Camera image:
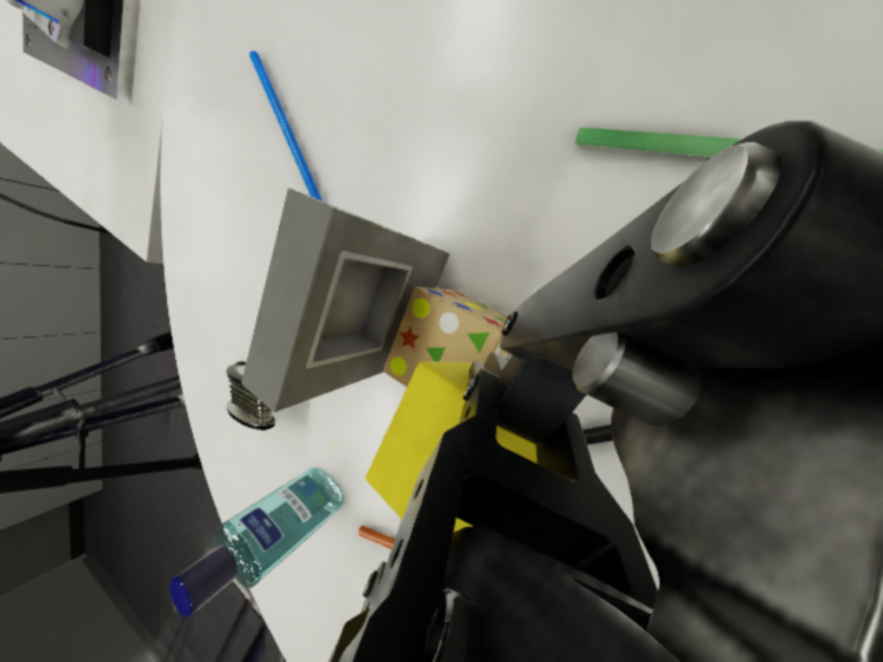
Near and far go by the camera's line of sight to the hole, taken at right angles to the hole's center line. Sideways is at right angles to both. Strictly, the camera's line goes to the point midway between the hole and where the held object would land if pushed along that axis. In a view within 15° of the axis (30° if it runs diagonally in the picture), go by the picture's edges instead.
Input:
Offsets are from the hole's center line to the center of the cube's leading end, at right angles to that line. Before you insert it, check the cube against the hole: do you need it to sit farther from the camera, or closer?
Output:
Farther

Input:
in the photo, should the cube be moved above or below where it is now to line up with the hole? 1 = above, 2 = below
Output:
1

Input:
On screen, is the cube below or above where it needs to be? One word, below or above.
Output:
below

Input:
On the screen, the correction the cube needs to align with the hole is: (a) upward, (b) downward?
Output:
(a) upward

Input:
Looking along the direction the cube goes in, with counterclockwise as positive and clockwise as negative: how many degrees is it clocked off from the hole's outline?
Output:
-7°

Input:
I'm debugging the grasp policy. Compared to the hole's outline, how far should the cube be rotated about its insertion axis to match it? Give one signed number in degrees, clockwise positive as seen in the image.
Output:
-7°

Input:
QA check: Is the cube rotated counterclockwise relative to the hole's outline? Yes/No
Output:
No

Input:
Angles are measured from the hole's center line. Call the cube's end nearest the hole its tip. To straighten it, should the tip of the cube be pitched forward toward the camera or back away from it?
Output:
The tip should be pitched forward toward the camera.

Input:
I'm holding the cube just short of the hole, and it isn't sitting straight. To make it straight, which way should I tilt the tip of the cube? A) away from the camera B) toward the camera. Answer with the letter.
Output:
B

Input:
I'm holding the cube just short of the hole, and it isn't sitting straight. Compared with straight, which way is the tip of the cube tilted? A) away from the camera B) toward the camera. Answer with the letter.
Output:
A
